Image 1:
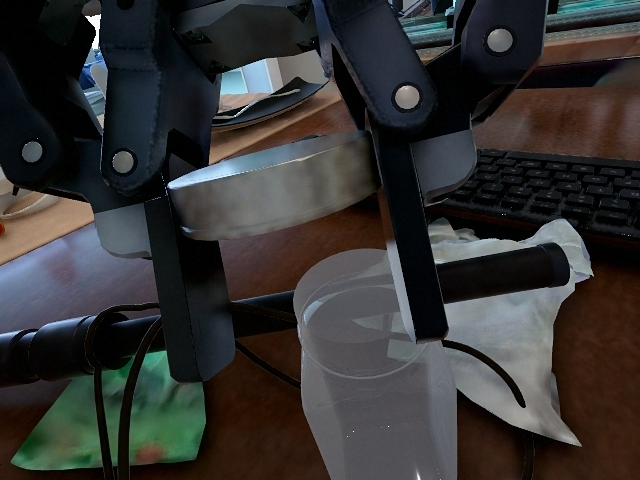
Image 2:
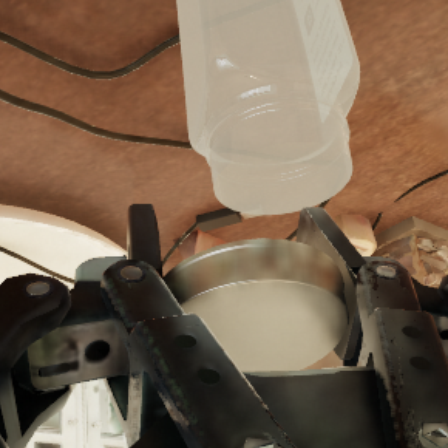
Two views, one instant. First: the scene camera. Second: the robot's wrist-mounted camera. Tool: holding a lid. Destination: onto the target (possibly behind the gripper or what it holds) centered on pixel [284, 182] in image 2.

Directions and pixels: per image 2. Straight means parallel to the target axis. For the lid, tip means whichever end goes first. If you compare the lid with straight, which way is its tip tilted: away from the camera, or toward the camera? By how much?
Away from the camera, 15 degrees

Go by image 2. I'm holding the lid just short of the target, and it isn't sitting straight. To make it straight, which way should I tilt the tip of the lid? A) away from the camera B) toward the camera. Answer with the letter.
B

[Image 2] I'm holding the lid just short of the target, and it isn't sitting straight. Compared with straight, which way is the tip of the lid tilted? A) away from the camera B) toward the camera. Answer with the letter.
A

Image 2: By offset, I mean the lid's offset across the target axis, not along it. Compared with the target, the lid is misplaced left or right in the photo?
Left

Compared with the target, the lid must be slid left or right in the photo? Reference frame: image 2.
Right

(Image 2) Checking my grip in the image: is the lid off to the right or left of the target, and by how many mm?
Left, 13.0 mm

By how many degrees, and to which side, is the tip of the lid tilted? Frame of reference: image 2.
2° to the left

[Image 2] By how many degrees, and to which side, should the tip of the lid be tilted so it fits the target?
2° to the right

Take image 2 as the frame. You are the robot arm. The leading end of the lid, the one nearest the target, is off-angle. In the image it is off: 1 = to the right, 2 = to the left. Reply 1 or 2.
2
